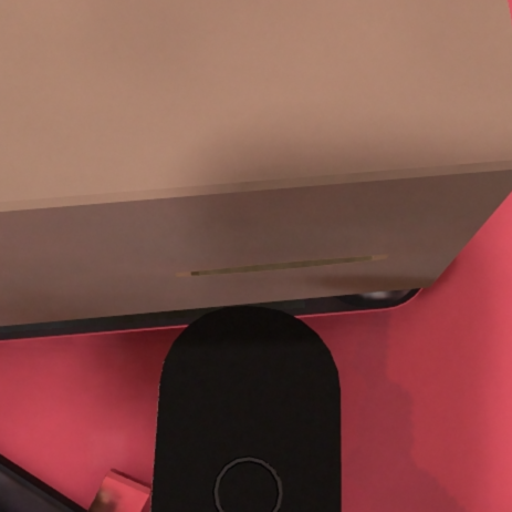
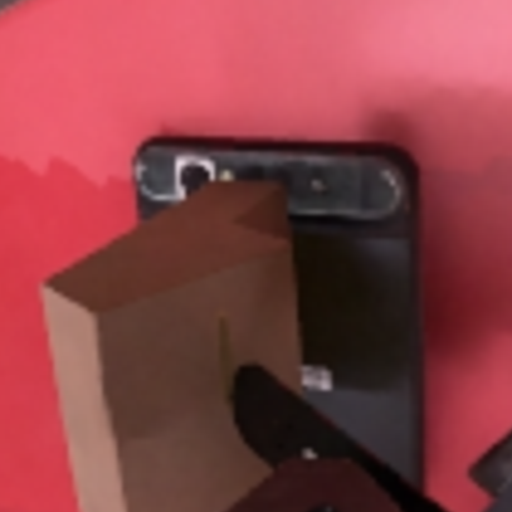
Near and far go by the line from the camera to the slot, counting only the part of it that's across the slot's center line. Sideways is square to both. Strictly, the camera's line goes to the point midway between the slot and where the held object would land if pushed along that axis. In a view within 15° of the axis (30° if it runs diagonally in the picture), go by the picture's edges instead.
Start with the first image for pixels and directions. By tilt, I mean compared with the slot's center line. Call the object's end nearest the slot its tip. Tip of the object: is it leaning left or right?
Right.

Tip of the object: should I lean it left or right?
Left.

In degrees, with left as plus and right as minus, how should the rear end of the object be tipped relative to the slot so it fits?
-7°

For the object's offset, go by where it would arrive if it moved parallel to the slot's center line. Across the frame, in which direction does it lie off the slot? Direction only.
left

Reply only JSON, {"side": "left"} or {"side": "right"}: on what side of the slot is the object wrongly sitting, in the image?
{"side": "left"}

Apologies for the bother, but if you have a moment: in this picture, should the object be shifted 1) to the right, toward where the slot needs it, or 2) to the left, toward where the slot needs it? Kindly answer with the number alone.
1

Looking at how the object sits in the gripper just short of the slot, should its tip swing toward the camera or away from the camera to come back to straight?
Its tip should swing 6° toward the camera.

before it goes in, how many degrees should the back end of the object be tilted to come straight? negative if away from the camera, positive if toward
-6°

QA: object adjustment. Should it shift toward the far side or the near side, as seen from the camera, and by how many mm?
Far side, 2 mm
